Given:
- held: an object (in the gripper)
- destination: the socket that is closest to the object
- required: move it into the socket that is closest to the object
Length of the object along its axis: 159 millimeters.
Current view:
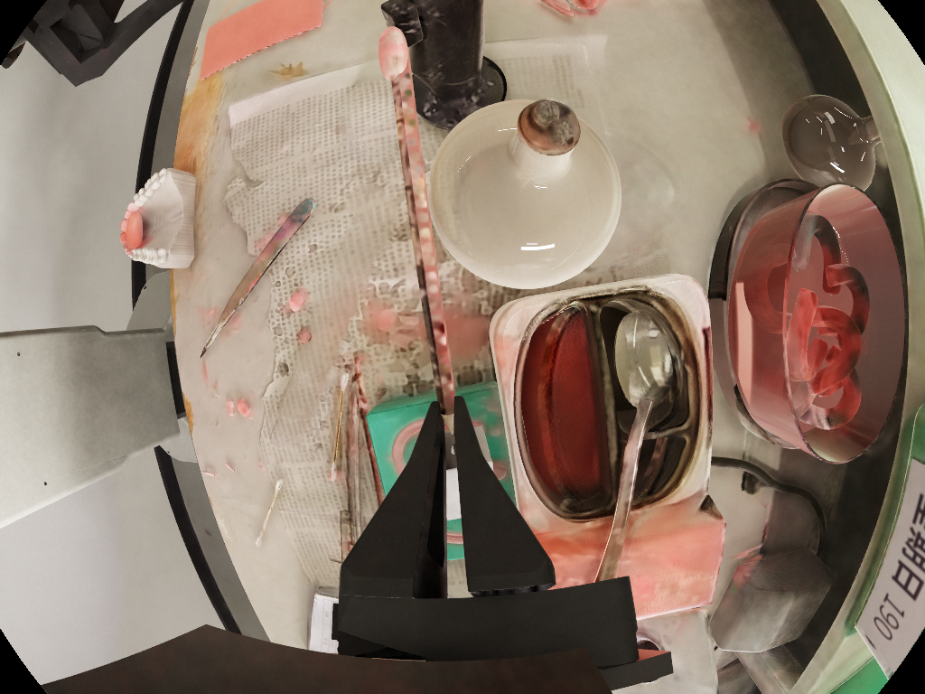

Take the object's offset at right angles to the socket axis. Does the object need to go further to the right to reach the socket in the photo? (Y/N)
Y
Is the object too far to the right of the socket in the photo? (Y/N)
N
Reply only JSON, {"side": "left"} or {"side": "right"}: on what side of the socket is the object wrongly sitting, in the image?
{"side": "left"}
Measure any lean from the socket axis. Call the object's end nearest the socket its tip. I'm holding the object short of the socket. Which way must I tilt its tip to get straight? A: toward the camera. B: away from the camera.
B
